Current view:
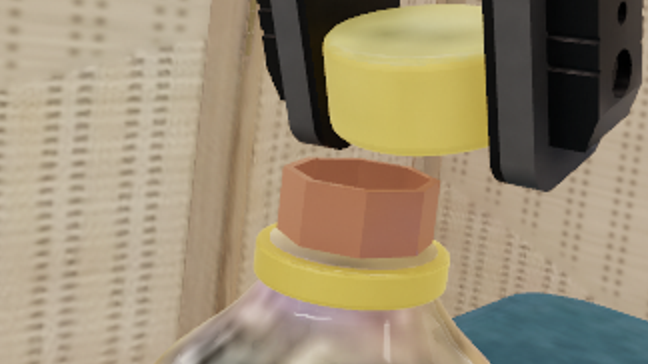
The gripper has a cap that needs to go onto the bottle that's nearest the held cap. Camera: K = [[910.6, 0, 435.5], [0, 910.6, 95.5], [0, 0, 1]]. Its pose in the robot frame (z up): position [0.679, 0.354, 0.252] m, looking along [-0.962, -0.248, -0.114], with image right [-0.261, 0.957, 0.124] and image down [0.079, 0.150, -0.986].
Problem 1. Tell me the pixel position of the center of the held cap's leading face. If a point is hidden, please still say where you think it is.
(432, 119)
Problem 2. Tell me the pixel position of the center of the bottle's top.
(362, 173)
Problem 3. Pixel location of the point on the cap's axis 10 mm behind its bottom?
(428, 53)
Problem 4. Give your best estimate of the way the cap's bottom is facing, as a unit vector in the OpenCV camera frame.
[0.05, 0.94, 0.34]
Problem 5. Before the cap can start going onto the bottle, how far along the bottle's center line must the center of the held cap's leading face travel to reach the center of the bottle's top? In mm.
10.6 mm
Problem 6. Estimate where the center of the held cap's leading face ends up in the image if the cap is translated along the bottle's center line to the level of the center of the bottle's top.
(423, 190)
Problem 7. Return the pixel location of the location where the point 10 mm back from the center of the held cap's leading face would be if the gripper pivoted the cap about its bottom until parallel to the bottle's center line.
(441, 50)
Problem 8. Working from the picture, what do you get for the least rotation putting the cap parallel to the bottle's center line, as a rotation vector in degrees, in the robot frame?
[-6, -15, 0]
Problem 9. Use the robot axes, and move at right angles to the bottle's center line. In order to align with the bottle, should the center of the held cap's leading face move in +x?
no
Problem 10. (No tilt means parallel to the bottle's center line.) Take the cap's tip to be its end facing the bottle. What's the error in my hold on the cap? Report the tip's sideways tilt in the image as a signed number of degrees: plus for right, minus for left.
10°
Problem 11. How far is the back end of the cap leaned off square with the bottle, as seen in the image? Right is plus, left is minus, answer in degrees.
-10°
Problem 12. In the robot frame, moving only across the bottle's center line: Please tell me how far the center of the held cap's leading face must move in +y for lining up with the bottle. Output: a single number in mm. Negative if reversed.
-10.9
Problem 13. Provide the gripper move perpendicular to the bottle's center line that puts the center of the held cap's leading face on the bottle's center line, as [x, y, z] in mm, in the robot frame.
[-3.9, -10.9, 0.0]
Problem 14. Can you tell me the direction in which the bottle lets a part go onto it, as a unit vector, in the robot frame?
[0.00, 0.00, -1.00]
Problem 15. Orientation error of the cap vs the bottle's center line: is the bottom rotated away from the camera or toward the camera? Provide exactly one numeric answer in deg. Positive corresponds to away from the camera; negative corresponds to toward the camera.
+13
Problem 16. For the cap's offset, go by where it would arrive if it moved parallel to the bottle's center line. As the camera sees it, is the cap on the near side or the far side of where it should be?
the near side
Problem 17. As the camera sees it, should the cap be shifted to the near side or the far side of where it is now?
the far side
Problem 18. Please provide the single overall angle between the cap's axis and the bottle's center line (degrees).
17 degrees
